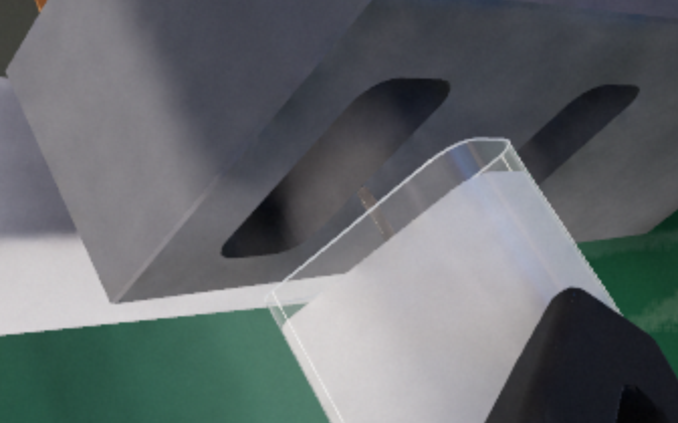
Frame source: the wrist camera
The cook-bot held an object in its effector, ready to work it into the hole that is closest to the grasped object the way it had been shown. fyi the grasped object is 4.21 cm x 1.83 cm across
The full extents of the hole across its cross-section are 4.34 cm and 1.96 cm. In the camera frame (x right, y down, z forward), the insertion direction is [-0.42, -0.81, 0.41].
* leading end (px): (361, 189)
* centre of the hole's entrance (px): (331, 174)
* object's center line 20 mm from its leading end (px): (431, 307)
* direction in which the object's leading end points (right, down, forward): [-0.45, -0.83, 0.34]
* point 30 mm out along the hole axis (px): (431, 347)
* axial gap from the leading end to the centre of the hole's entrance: 5 mm
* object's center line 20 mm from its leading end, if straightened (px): (429, 305)
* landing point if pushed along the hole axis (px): (345, 162)
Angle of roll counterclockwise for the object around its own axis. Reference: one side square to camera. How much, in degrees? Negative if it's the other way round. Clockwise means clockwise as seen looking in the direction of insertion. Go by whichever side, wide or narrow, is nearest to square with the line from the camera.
+30
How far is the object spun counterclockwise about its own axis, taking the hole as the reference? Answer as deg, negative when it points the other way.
-7
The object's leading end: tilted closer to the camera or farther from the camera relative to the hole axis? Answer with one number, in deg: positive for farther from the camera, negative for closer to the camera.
-4
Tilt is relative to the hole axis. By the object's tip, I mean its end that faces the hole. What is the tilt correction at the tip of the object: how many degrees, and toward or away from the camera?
4° away from the camera
